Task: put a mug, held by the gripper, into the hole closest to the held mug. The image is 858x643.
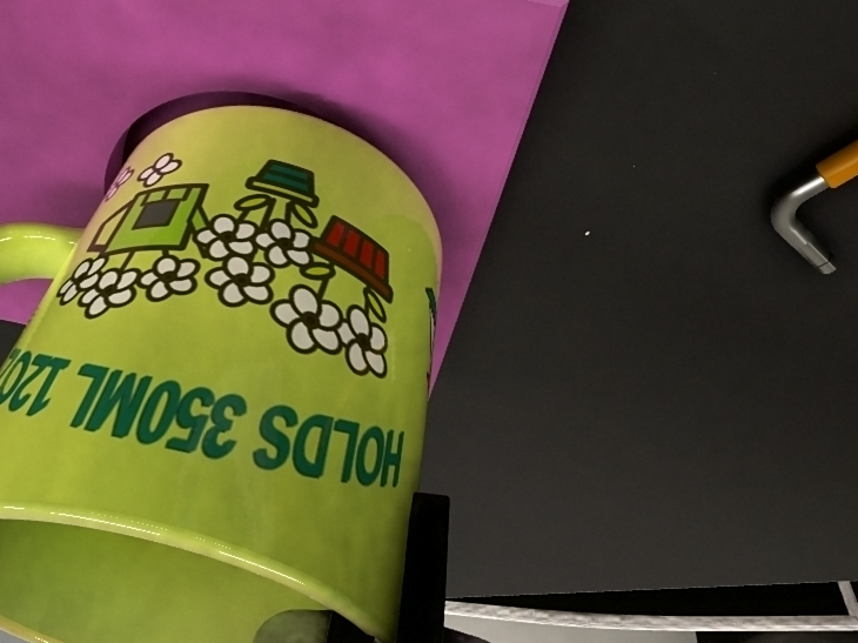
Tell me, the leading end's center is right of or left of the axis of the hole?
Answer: right
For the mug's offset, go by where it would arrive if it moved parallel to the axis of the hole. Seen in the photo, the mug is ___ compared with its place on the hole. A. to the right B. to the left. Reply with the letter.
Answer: A
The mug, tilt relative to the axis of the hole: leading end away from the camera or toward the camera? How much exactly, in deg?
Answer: 4 degrees toward
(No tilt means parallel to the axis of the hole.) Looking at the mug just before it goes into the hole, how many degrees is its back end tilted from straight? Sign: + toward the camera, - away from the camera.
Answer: -4°
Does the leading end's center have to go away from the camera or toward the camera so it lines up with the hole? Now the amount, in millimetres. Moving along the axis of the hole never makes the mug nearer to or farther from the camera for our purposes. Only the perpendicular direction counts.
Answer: 7.8 mm away
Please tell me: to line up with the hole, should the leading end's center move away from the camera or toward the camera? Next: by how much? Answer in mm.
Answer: 7.8 mm away
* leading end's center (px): (279, 242)
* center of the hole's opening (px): (256, 234)
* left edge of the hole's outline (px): (103, 176)
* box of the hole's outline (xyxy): [104, 91, 412, 341]
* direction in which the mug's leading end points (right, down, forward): [0.17, -0.74, 0.65]
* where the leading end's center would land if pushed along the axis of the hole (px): (286, 222)
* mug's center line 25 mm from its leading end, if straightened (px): (255, 311)
